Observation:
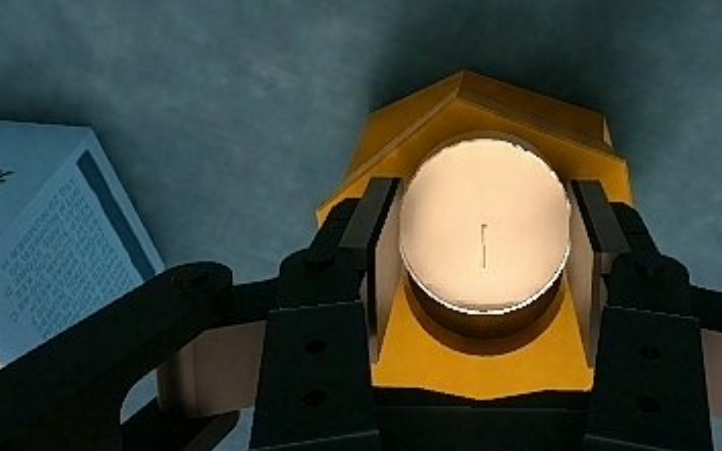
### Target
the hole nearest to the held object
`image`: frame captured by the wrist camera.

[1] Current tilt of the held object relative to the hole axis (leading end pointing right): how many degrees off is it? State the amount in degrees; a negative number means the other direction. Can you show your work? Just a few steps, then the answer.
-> Leading end at (484, 209)
10 mm back along its center line: (484, 220)
If it were straight, that would be at (484, 221)
The difference has a component of 0.2 px left
At about 4.48 px/mm, that's 0.2 / 4.48 = 0.0 mm
Its rear end leans asin(0.0 / 10) = 0° that way
Final answer: 0
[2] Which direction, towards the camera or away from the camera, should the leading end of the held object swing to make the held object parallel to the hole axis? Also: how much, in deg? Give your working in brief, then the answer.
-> If it were straight, the held object would be seen about 15° from end-on
It's seen about 14° from end-on
Its rear end leans 15 - 14 = 1° towards the camera, so its leading end points away from the camera
Final answer: 1° towards
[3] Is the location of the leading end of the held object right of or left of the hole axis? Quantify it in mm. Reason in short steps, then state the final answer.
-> Leading end at (484, 209), hole at (485, 274)
Gap along the axis ≈ 4.6 mm
Pushed straight in, it lands at (484, 204)
Its miss has a component of 0.2 px left
Scale that way ≈ 4.09 px/mm
Offset = 0.2 / 4.09 = 0.0 mm
Final answer: 0.0 mm
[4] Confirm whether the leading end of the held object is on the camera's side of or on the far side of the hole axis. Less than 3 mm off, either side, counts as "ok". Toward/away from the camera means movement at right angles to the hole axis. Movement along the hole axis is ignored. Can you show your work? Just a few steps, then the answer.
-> Leading end at (484, 209), hole at (485, 274)
Gap along the axis ≈ 4.6 mm
Pushed straight in, it lands at (484, 204)
Its miss has a component of 70.2 px towards the camera
Scale that way ≈ 4.05 px/mm
Offset = 70.2 / 4.05 = 17.3 mm
Final answer: camera's side
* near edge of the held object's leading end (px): (484, 129)
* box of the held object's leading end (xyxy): [405, 129, 564, 289]
